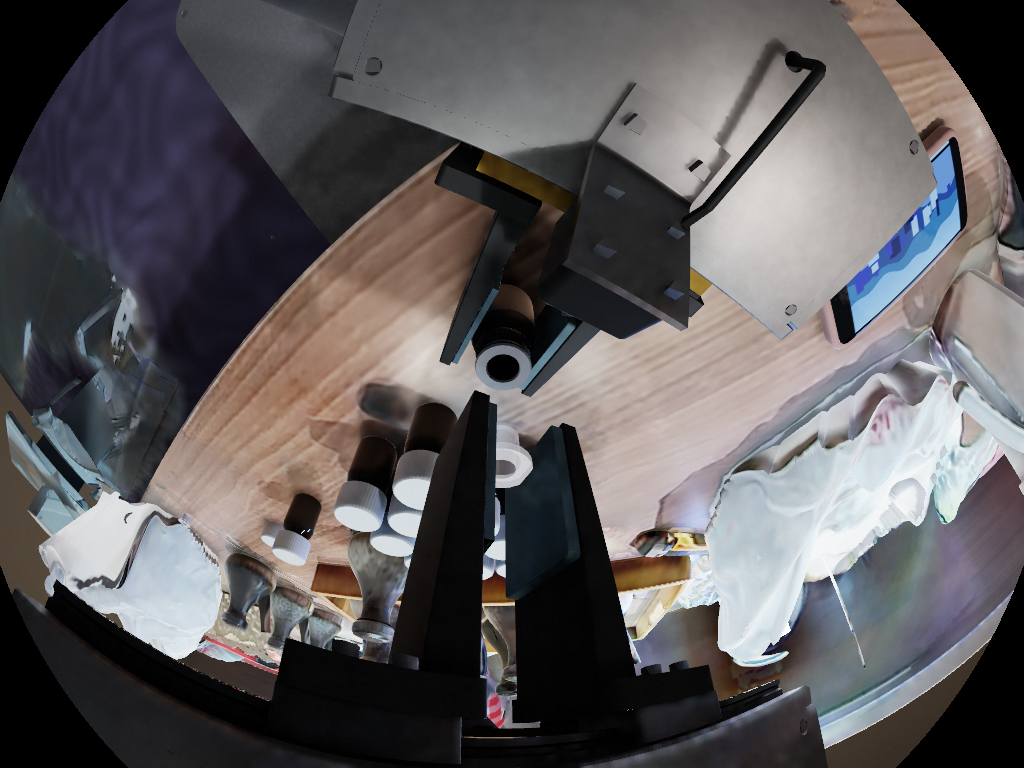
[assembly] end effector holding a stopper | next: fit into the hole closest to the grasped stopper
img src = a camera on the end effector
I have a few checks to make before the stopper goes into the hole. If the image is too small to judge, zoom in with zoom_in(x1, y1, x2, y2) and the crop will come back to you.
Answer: zoom_in(420, 310, 610, 500)
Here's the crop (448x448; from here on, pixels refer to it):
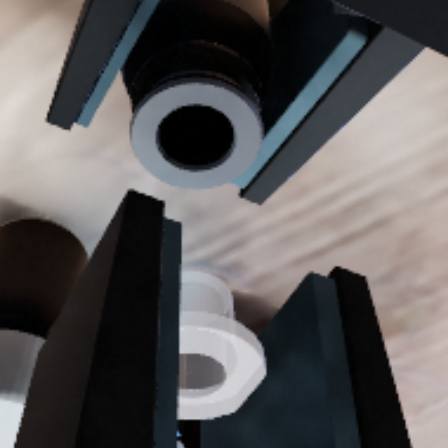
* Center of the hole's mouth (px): [196, 138]
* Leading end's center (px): [191, 298]
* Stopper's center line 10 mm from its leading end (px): [191, 360]
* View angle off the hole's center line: 35.1 degrees
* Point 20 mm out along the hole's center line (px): [194, 231]
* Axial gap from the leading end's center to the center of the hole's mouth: 25.8 mm
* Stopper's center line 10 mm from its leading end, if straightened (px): [190, 360]
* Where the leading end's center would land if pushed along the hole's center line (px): [194, 172]
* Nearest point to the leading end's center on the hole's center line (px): [194, 263]
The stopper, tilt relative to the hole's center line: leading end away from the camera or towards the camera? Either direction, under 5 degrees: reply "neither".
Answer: neither
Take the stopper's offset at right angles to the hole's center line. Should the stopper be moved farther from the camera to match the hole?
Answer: No
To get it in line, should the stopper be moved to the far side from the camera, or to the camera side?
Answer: To the camera side, 6.0 mm.
